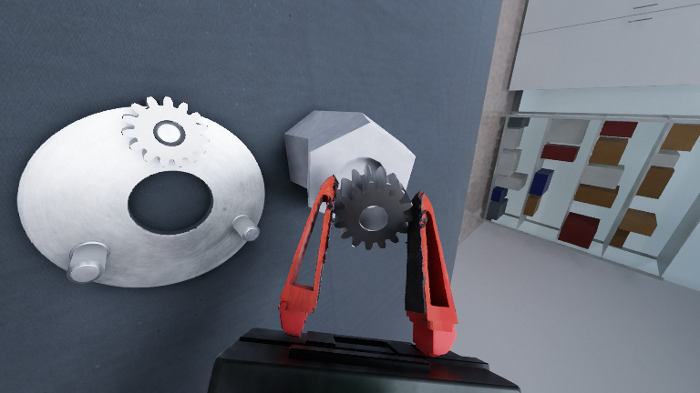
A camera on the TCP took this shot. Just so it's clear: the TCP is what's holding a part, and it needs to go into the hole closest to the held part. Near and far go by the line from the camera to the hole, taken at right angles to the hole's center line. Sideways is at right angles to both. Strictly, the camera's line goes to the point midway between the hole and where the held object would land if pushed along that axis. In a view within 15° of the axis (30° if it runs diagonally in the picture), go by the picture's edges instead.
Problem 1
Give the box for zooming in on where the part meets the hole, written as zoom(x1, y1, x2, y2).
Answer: zoom(270, 80, 460, 270)
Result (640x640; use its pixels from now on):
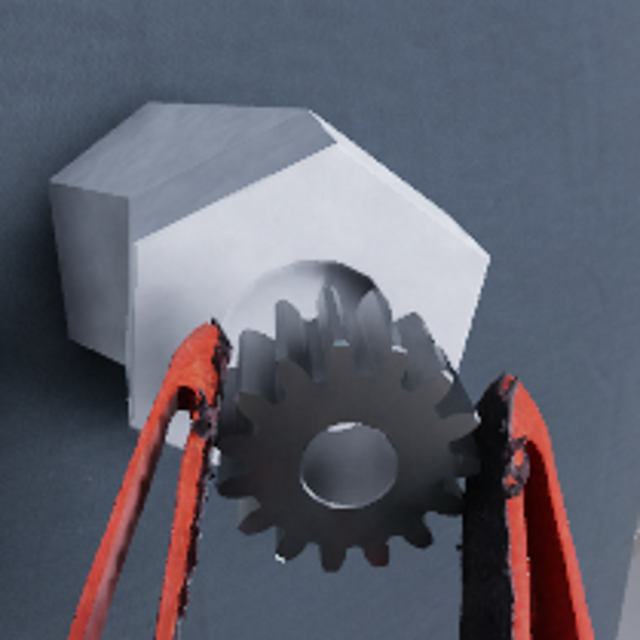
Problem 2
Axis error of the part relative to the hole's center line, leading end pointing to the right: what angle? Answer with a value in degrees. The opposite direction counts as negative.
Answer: +6
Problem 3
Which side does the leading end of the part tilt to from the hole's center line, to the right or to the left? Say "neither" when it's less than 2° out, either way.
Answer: right
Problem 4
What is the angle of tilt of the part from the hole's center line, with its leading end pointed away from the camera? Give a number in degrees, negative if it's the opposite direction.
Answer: +10
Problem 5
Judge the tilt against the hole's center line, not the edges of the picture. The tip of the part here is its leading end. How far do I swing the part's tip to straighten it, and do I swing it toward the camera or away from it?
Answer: 10°, toward the camera
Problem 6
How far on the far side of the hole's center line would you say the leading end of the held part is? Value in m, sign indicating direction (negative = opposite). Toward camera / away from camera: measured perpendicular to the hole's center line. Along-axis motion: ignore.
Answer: -0.0166
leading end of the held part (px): (335, 393)
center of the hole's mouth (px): (306, 344)
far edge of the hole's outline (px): (335, 410)
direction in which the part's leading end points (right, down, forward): [-0.01, -0.45, 0.89]
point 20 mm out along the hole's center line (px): (325, 388)
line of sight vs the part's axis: 27°
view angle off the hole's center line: 33°
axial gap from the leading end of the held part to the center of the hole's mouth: 0.0452 m
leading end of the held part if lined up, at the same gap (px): (355, 457)
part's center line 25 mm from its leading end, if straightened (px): (374, 480)
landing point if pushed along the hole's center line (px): (287, 287)
